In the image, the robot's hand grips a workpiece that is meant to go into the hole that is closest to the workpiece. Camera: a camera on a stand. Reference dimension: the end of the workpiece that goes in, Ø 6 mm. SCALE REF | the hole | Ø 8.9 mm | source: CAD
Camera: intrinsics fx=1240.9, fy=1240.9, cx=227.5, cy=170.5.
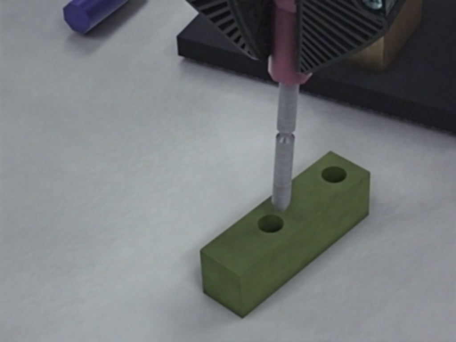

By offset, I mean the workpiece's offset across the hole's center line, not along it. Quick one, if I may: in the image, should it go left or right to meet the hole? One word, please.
left
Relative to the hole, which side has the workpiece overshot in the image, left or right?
Right
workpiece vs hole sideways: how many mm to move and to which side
3 mm, left
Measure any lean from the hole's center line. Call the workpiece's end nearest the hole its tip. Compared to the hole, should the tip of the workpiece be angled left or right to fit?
Right.
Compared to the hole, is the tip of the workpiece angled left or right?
Left.
